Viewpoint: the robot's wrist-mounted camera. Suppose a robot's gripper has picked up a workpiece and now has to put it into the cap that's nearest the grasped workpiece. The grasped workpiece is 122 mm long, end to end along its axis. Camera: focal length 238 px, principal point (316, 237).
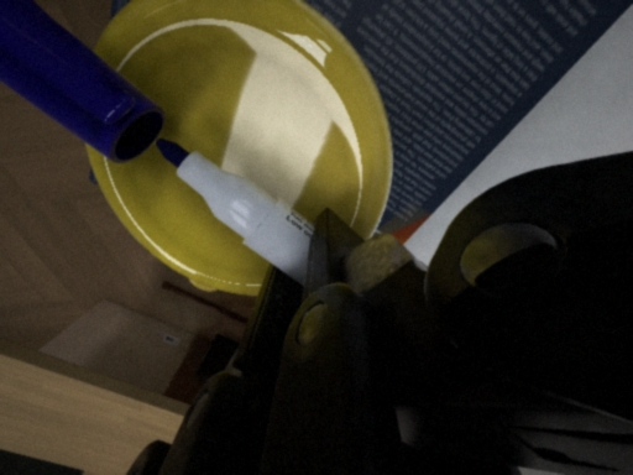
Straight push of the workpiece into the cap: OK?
Yes. It's lined up and straight, so push it straight in.
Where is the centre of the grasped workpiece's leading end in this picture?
(156, 140)
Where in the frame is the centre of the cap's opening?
(140, 136)
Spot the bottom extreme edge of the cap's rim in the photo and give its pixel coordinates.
(119, 159)
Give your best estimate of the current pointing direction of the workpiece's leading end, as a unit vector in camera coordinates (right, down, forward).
[-0.74, -0.60, -0.30]
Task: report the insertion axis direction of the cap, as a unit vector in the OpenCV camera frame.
[-0.73, -0.60, -0.32]
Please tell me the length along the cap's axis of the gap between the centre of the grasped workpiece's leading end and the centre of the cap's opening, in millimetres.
3 mm
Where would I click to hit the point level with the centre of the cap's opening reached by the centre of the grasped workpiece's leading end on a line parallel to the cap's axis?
(145, 130)
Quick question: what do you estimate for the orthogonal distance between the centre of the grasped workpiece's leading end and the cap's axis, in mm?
2 mm
